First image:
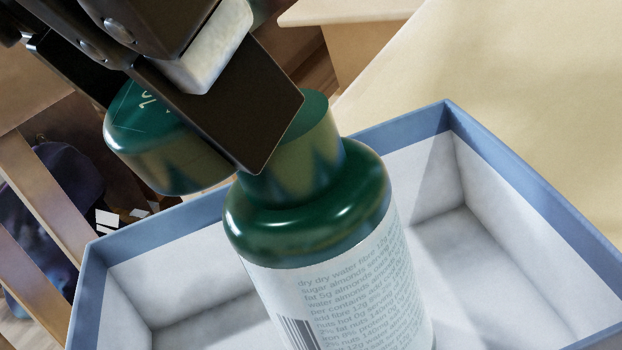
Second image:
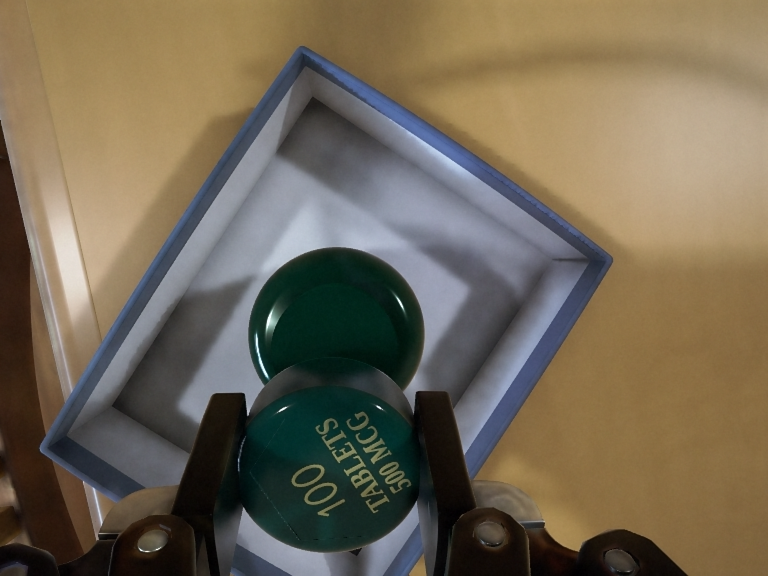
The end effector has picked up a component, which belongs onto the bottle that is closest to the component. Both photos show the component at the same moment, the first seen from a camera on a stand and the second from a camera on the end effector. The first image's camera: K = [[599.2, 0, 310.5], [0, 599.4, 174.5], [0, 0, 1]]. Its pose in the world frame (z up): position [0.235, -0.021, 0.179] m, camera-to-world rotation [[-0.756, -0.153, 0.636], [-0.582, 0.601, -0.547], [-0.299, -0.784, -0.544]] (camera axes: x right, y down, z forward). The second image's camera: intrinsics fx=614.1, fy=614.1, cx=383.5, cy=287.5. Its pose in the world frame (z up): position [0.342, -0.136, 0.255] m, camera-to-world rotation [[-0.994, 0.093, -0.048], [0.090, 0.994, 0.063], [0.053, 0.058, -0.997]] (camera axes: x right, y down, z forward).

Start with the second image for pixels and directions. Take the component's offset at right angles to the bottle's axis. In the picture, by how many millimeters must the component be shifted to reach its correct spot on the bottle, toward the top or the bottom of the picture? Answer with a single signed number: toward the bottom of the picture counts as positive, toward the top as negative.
-18.7 mm
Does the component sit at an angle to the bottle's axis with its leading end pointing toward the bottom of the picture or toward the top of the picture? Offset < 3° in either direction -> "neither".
up
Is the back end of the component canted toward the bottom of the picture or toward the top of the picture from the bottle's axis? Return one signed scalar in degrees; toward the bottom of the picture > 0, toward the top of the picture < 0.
+13
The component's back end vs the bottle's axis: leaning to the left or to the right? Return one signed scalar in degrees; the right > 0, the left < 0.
0
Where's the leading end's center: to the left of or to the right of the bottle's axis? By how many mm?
left, 0.6 mm
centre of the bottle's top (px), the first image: [273, 118]
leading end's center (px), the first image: [212, 135]
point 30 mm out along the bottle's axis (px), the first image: [232, 15]
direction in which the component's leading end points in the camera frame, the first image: [0.44, 0.63, 0.64]
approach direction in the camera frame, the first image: [0.30, 0.78, 0.54]
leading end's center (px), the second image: [331, 433]
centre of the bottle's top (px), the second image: [334, 350]
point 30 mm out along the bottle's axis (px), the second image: [330, 374]
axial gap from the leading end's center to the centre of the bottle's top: 6.9 mm
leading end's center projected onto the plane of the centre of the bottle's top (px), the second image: [332, 425]
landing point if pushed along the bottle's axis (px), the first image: [222, 157]
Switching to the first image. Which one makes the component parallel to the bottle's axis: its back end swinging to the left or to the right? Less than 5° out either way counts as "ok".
right
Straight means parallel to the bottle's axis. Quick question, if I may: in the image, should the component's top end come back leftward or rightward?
It should come back 11° rightward.
